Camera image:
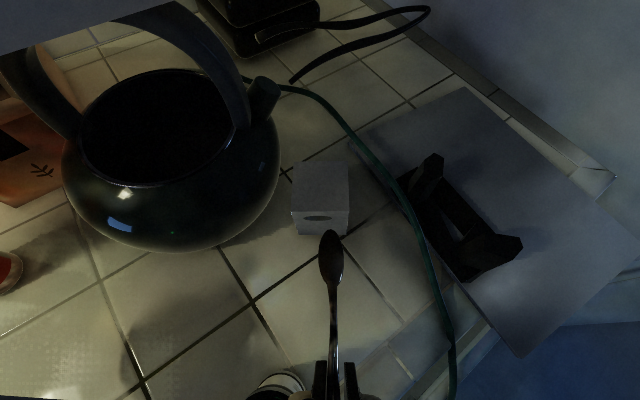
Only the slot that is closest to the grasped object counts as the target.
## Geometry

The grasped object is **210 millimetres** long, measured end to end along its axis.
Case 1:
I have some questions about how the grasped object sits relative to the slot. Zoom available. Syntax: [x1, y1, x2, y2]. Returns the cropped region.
[270, 200, 390, 320]
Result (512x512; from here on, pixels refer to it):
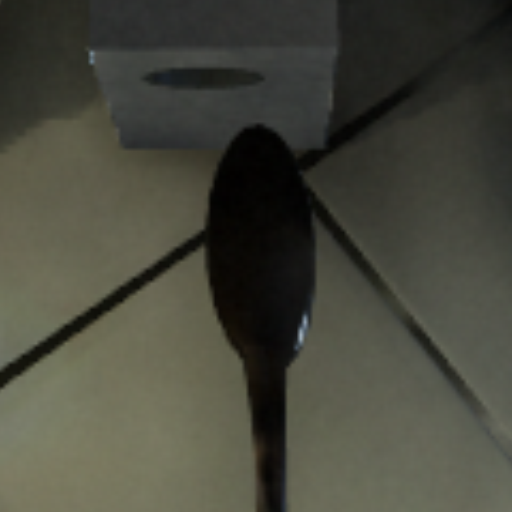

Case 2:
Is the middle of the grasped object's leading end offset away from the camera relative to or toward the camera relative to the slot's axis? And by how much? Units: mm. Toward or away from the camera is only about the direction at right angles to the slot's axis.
Unclear from this view: probably between 6 mm toward and 5 mm away. I'd look again from closer, or from another side.

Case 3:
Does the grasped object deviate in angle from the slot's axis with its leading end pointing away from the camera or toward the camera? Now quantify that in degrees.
Away, 18°

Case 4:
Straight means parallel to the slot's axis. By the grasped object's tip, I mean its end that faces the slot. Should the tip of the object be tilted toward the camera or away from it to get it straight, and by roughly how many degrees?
Toward the camera, 18°

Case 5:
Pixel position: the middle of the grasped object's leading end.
(257, 124)

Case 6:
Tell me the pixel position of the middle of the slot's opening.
(203, 78)

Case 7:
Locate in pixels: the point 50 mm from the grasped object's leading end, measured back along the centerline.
(263, 331)

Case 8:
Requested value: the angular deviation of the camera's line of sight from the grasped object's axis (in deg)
52°

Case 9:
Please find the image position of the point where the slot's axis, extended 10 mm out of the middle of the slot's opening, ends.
(202, 119)

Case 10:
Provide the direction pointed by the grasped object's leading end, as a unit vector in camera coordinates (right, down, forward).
[0.00, -0.71, 0.70]

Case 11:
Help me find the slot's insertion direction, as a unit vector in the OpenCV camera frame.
[0.01, -0.90, 0.44]

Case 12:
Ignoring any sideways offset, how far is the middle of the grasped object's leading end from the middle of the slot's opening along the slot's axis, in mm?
13 mm

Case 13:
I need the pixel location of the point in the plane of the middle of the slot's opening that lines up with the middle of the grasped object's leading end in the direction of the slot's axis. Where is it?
(257, 71)
